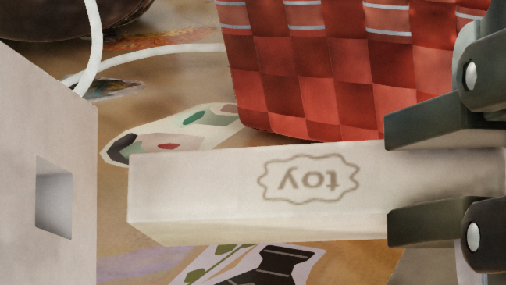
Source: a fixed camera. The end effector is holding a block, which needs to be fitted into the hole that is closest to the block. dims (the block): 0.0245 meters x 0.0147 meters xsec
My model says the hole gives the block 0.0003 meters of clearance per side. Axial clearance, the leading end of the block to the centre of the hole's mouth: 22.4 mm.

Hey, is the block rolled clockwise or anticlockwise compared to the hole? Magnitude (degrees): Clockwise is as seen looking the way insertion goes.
clockwise, 5°

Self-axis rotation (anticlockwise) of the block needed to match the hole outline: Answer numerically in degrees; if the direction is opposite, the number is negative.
5

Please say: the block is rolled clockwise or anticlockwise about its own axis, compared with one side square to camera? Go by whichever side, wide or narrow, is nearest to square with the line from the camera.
clockwise

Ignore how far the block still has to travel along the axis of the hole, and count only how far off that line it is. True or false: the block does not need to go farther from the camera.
False

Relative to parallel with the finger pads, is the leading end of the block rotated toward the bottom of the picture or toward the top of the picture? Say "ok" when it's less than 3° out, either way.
ok

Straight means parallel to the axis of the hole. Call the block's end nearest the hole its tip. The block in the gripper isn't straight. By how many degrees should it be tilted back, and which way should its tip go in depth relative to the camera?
4°, tip toward the camera

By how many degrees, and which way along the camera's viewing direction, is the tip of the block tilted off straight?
4° away from the camera

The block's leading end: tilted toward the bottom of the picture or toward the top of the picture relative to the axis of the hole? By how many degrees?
down, 1°

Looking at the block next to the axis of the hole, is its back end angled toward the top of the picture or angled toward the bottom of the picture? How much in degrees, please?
up, 1°

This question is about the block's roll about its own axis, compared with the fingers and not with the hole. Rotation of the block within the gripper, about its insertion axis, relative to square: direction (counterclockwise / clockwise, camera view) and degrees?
clockwise, 9°

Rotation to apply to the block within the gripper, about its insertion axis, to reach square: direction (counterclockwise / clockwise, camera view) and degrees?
counterclockwise, 9°

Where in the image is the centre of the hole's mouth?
[54, 198]

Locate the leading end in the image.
[146, 201]

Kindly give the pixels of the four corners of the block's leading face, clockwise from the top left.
[128, 153], [165, 181], [163, 247], [125, 223]

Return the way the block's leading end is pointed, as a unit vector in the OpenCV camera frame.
[-0.94, 0.06, 0.33]

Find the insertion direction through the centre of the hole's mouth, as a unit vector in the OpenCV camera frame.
[-0.96, 0.05, 0.26]

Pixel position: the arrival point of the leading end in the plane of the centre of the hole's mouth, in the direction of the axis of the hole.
[45, 205]
